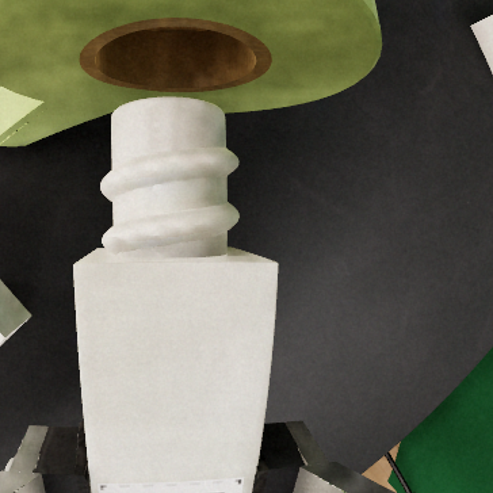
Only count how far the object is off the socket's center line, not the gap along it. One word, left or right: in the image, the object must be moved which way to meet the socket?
right

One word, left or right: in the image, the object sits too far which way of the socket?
left
